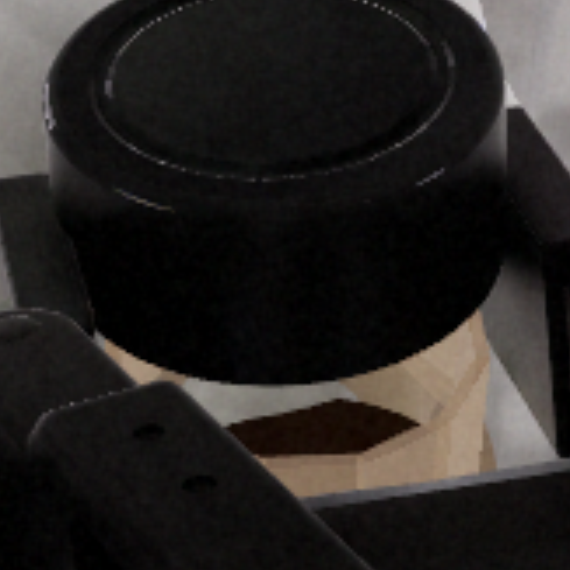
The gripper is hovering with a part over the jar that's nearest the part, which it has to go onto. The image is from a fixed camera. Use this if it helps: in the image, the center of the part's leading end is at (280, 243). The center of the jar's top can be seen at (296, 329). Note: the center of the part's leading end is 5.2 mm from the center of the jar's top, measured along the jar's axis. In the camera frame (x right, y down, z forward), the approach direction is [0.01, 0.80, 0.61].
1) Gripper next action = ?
Tilt the part's top 4 deg right and 3 deg to the near side, pivoting on its bottom. Shift the part 2 mm right and 7 mm to the near side. Then slide it straight on.
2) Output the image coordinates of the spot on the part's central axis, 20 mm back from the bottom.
(271, 75)
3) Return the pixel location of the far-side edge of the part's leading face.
(287, 117)
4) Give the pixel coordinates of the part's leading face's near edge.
(272, 388)
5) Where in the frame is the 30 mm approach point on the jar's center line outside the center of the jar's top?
(307, 83)
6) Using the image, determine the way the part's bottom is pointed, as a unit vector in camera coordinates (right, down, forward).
[0.08, 0.82, 0.56]
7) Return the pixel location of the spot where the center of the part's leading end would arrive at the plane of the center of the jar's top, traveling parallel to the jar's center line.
(279, 283)
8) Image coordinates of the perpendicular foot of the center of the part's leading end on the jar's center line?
(297, 289)
